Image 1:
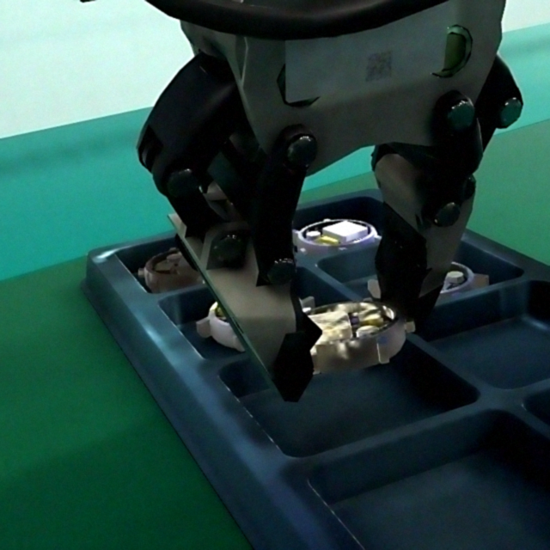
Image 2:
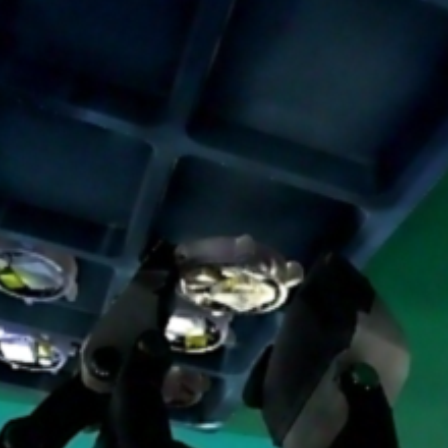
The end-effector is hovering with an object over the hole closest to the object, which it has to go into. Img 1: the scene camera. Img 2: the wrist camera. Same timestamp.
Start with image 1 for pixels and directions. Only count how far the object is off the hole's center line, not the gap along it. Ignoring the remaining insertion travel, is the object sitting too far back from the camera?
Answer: Yes.
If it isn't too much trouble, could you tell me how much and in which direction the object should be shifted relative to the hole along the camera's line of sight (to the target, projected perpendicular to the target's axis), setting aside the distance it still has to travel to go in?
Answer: 2.1 mm toward the camera
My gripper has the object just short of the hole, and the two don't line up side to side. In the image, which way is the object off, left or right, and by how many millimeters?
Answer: Right, 1.7 mm
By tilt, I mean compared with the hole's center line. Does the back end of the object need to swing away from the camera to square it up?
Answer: No
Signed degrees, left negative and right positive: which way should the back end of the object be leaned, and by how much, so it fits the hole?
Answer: +4.8°
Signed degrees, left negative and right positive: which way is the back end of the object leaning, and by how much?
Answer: -4.8°
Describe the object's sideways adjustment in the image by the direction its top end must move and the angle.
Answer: Right, 4.8°
